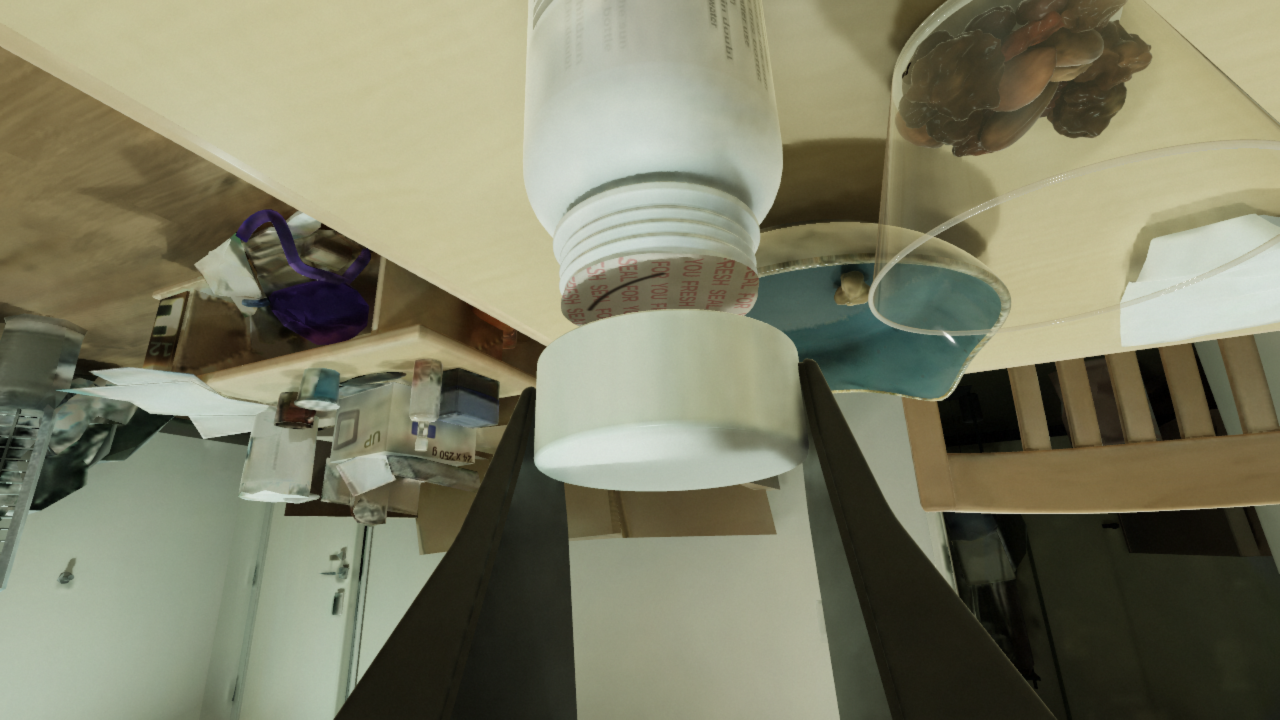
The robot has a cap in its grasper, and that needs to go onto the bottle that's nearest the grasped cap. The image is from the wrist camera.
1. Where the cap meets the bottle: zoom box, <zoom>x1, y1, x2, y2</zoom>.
<zoom>420, 150, 830, 560</zoom>
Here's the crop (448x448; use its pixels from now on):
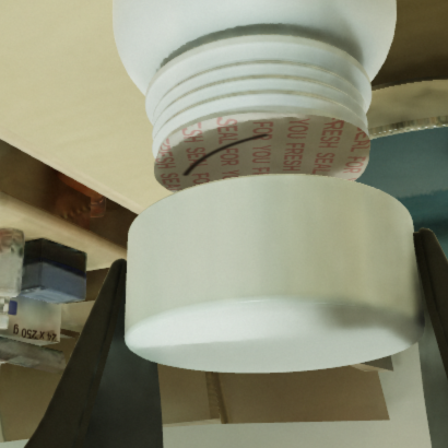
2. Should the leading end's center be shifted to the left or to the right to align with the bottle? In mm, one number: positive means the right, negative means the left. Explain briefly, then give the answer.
Leading end at (269, 239), bottle at (263, 169)
Gap along the axis ≈ 13.0 mm
Pushed straight on, it lands at (265, 165)
Its miss has a component of 2.1 px to the right
Scale that way ≈ 6.0 px/mm
Offset = 2.1 / 6.0 = 0.4 mm
So: -0.4
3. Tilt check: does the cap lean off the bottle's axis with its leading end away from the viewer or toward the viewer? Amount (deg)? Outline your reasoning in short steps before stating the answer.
Leading end at (269, 239)
10 mm back along its center line: (272, 300)
If it were straight, that would be at (272, 301)
The difference has a component of 1.2 px toward the viewer
At about 1.4 px/mm, that's 1.2 / 1.4 = 0.9 mm
Its rear end leans asin(0.9 / 10) = 5° that way, so its leading end points away from the viewer
So: away, 5°
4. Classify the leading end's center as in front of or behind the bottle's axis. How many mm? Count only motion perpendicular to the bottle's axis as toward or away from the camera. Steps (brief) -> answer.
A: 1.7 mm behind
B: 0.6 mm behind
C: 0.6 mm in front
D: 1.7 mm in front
Leading end at (269, 239), bottle at (263, 169)
Gap along the axis ≈ 13.0 mm
Pushed straight on, it lands at (265, 165)
Its miss has a component of 4.2 px toward the viewer
Scale that way ≈ 2.48 px/mm
Offset = 4.2 / 2.48 = 1.7 mm
So: D
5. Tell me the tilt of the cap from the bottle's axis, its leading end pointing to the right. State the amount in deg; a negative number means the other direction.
0
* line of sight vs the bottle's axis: 66°
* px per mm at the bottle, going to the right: 6.0
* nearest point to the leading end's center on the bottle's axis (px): (267, 243)
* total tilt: 5°
